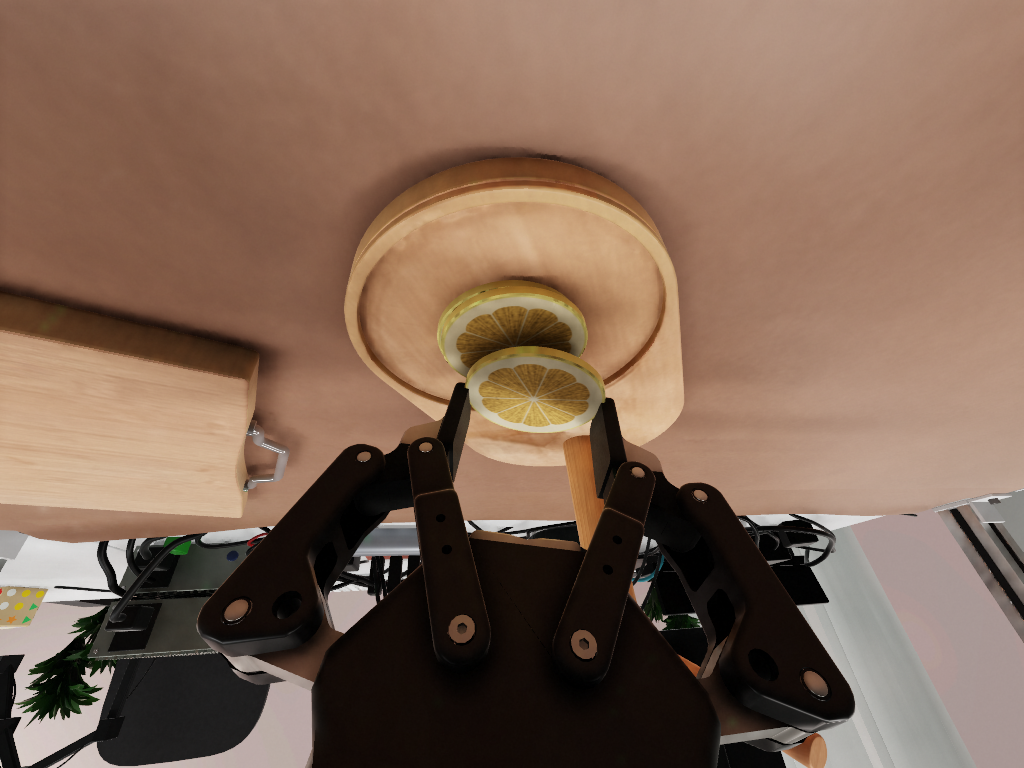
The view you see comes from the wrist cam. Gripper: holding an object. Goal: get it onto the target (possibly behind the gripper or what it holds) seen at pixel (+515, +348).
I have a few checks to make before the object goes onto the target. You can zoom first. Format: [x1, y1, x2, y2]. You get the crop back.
[320, 160, 660, 500]
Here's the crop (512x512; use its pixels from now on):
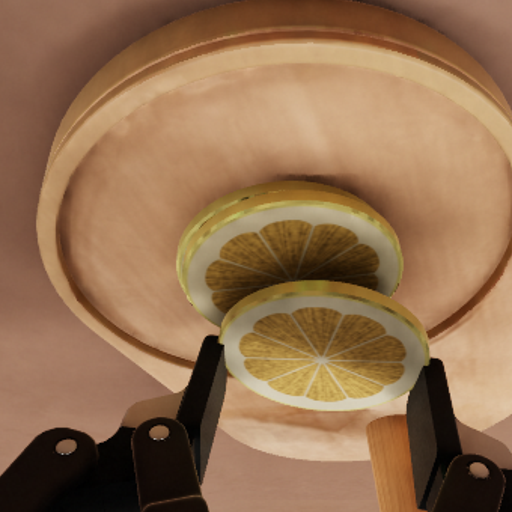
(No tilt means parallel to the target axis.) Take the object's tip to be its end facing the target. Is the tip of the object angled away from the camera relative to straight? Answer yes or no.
yes
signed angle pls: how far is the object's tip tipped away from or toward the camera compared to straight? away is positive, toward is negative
+3°
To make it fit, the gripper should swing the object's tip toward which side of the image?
Left
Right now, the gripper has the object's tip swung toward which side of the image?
Right
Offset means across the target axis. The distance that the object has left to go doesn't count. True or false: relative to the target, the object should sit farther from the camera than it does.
False
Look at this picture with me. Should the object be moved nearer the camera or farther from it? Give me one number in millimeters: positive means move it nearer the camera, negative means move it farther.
+17.4 mm
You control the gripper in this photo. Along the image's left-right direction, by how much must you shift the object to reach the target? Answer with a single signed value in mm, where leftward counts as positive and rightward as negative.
+6.1 mm
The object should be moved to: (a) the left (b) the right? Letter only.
a
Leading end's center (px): (322, 348)
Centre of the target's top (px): (293, 283)
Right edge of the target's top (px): (404, 271)
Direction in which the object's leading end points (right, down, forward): [0.10, -0.81, 0.58]
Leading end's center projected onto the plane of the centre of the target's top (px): (319, 318)
